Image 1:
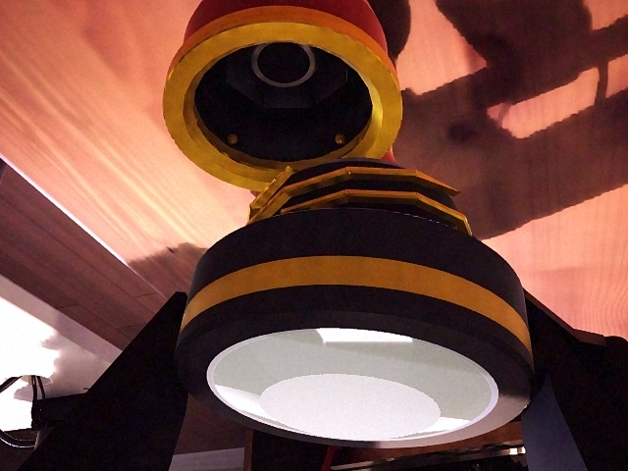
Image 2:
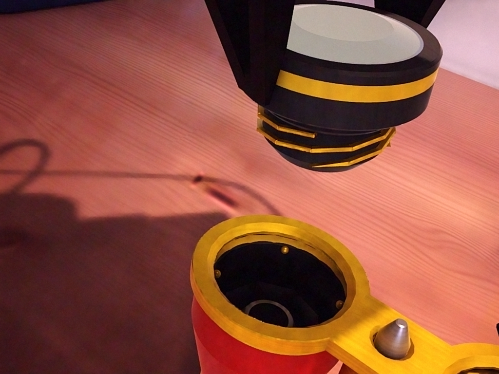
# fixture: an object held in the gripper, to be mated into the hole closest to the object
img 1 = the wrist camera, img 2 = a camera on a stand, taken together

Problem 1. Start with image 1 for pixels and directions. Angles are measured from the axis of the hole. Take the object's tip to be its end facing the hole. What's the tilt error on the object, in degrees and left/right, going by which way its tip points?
5.5° right
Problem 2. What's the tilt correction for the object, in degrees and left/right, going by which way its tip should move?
5.5° left
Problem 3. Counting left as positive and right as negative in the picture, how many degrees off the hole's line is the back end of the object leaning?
5.5°
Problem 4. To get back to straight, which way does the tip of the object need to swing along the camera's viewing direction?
Toward the camera
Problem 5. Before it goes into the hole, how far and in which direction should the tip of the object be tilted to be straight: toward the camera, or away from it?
2.2° toward the camera
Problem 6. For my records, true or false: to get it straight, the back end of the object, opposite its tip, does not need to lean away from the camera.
False
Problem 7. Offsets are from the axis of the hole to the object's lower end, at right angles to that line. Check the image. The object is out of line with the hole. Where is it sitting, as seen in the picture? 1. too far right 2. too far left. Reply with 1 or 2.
1
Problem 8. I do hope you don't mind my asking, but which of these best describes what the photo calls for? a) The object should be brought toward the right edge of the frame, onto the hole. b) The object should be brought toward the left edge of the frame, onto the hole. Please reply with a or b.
b
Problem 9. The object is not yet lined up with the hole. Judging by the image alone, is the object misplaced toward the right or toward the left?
Toward the right
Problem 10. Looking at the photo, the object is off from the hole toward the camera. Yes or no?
Yes
